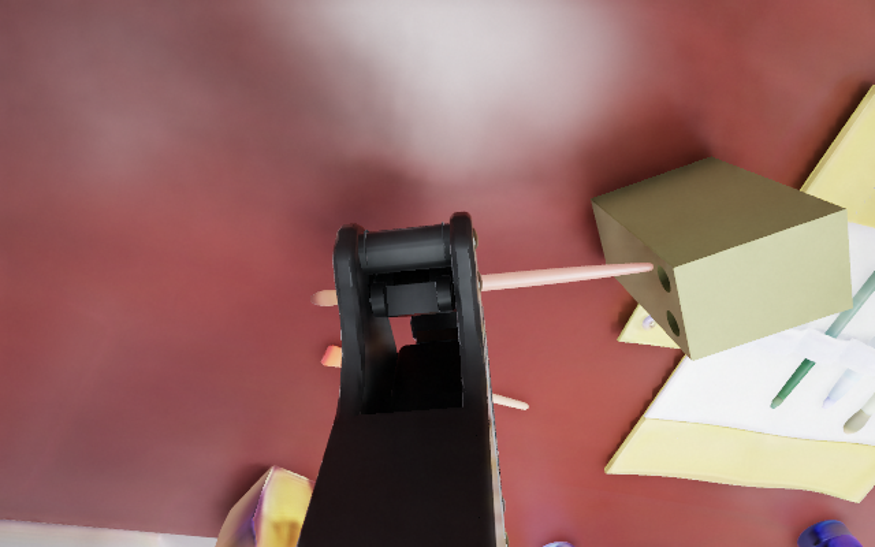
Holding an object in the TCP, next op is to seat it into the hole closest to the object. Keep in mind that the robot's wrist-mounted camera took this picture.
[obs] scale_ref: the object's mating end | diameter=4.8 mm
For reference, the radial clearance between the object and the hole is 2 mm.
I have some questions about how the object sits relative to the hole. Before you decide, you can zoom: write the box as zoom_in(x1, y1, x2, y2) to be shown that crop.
zoom_in(570, 190, 710, 330)
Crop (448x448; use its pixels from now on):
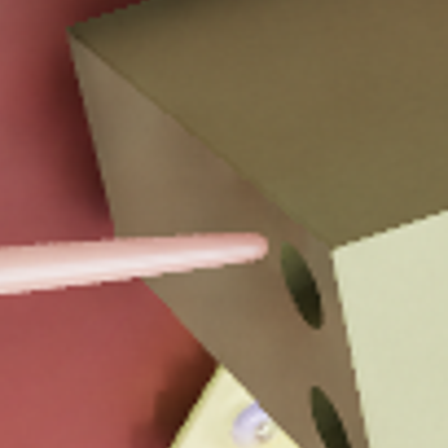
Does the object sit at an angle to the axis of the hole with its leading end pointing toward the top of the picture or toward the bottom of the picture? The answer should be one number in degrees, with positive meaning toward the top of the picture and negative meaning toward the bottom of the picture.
-14
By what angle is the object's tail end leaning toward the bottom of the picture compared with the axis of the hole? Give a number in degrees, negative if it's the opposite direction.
-14
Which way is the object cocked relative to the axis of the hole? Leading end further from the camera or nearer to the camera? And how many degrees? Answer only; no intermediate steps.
0°
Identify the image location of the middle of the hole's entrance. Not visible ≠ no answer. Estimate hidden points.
(301, 285)
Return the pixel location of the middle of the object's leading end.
(263, 245)
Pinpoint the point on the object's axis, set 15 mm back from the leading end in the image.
(105, 260)
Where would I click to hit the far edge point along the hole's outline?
(288, 289)
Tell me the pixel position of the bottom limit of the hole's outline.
(318, 329)
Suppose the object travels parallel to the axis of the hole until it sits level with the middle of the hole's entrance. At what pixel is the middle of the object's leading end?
(278, 240)
